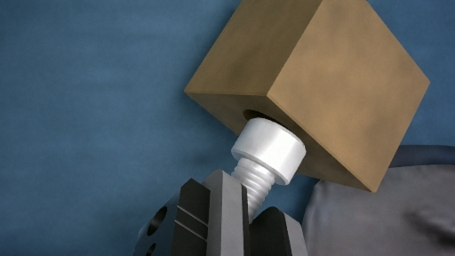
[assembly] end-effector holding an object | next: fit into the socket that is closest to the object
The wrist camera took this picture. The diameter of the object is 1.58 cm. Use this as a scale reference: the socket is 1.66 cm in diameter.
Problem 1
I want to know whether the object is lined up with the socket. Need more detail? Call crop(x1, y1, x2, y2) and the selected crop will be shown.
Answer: crop(210, 50, 370, 210)
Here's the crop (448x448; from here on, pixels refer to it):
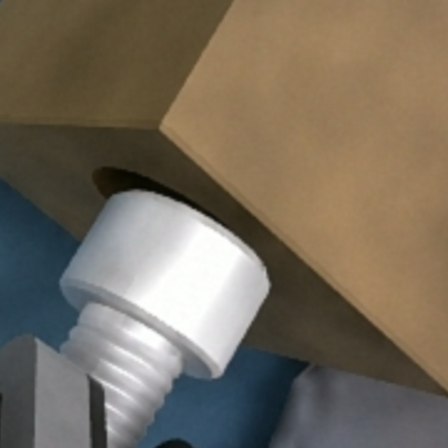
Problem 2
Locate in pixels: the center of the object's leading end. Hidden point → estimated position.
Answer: [193, 235]
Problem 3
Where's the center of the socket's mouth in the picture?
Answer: [169, 217]
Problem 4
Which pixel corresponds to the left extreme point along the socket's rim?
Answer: [91, 173]
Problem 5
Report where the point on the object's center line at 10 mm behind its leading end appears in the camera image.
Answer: [136, 333]
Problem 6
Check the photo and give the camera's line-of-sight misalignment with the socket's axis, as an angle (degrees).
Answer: 74°
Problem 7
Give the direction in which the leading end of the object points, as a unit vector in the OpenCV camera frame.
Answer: [0.51, -0.83, 0.23]
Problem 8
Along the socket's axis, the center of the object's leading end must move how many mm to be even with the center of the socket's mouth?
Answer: 3 mm
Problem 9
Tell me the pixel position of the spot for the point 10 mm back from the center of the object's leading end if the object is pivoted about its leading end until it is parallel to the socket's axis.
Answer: [137, 333]
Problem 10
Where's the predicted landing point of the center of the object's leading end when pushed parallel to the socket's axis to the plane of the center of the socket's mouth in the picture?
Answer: [209, 207]
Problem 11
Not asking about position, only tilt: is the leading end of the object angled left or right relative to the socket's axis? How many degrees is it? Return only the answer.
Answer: Right, 1°
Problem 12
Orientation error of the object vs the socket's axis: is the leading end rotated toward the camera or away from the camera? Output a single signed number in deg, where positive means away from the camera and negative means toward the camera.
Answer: 0
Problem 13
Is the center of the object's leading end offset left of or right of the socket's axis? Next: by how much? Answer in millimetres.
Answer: Right, 3 mm
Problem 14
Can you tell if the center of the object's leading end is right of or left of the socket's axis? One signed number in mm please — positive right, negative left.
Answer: 3
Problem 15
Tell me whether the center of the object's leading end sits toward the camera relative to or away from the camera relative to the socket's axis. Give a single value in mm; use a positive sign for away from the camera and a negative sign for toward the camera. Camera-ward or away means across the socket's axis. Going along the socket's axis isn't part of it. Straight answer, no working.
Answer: -9
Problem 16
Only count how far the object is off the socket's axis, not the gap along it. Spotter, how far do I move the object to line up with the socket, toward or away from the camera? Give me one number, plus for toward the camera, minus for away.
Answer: -9 mm
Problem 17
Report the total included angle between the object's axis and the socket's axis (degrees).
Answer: 1°
